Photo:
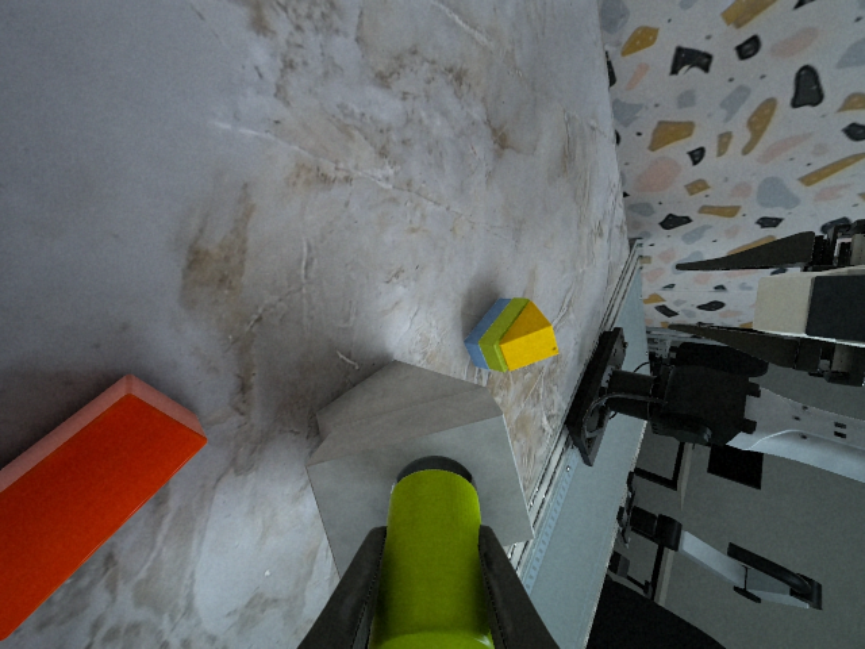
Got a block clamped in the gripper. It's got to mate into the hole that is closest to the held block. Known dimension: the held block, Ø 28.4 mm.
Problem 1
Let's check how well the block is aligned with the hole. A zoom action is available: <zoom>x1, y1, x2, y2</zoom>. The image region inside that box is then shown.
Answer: <zoom>230, 279, 600, 649</zoom>
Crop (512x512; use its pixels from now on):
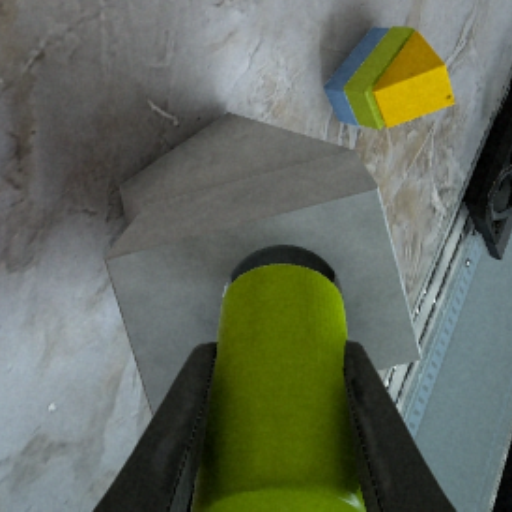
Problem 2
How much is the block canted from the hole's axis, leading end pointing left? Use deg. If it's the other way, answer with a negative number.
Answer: -1.3
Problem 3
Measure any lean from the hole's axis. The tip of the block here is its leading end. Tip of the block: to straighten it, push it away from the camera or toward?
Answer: Away
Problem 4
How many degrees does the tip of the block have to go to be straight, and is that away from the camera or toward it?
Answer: 20.4°, away from the camera
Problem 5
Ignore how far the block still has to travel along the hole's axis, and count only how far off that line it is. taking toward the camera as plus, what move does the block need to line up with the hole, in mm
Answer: -7 mm
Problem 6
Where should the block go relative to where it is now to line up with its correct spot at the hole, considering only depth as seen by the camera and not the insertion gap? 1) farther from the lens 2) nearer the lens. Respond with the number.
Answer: 1
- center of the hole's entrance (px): (283, 303)
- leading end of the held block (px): (282, 304)
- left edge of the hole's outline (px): (222, 304)
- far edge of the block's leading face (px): (283, 342)
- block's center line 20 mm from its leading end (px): (281, 401)
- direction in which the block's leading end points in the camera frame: [0.01, -0.41, 0.91]
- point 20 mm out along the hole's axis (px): (284, 362)
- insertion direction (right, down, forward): [-0.01, -0.07, 1.00]
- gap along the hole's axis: 11 mm
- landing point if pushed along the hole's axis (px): (282, 277)
